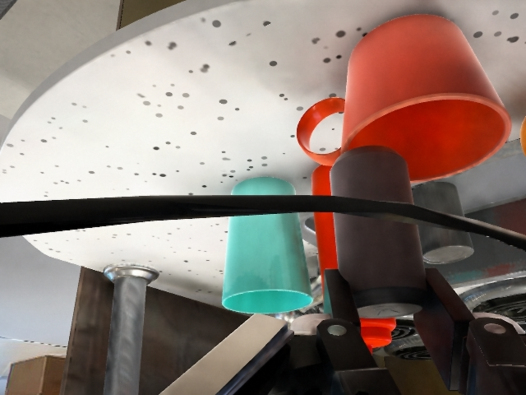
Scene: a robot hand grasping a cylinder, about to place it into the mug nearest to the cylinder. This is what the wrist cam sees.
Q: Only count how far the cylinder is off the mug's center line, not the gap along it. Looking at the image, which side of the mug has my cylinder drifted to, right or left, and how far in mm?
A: Left, 20.2 mm
